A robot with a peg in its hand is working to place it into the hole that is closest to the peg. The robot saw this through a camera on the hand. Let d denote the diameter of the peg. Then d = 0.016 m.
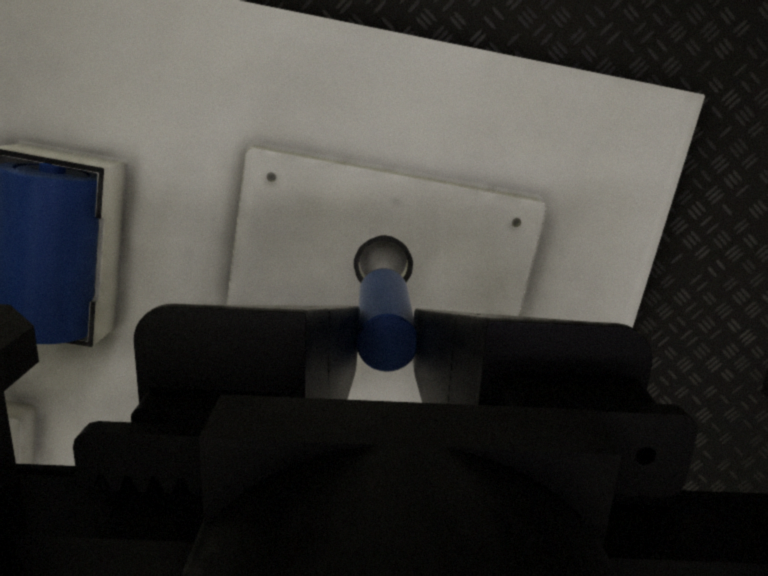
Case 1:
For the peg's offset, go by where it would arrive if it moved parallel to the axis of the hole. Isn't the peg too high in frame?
No
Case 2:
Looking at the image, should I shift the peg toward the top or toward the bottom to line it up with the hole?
Shift it toward the top of the image.
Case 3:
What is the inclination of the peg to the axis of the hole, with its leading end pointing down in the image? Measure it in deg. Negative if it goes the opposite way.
0
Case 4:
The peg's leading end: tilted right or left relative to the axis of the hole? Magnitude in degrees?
left, 1°
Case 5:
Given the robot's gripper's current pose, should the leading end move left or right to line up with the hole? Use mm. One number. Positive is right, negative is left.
0
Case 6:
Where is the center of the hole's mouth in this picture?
(383,264)
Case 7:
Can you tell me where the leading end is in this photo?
(383,291)
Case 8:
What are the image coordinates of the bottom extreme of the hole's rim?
(383,288)
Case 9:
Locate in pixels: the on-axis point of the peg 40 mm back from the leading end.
(386,332)
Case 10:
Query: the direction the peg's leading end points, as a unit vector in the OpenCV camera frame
[-0.02, -0.27, 0.96]
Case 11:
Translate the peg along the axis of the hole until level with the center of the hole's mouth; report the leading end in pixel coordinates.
(382,271)
